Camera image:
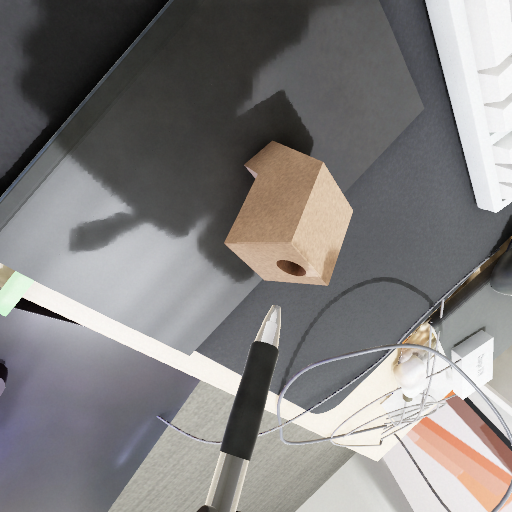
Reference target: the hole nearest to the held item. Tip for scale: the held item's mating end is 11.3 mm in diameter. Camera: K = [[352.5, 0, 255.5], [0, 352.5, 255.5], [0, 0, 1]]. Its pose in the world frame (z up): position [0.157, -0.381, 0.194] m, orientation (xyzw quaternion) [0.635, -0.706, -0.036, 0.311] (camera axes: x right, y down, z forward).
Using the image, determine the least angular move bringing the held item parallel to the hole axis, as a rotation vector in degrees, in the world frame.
[-6, -5, 0]

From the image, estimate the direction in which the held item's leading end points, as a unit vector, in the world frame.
[0.49, -0.58, -0.65]

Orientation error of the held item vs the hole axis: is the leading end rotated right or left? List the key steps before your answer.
Leading end at (276, 306)
50 mm back along its center line: (239, 439)
If it were straight, that would be at (227, 434)
The difference has a component of 13.3 px right
At about 2.93 px/mm, that's 13.3 / 2.93 = 4.5 mm
Its back end leans asin(4.5 / 50) = 5° that way, so its leading end points left
Answer: Left

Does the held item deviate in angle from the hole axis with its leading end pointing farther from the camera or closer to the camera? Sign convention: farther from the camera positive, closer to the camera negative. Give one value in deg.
+6

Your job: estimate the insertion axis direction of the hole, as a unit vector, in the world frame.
[0.55, -0.64, -0.54]
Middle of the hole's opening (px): (291, 268)
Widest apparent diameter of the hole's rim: 32 px
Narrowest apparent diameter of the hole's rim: 12 px
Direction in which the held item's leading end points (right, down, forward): [0.28, -0.83, 0.49]

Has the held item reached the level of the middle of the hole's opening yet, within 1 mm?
No
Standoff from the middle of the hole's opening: 18.3 mm
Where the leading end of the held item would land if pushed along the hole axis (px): (291, 268)
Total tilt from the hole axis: 8 deg
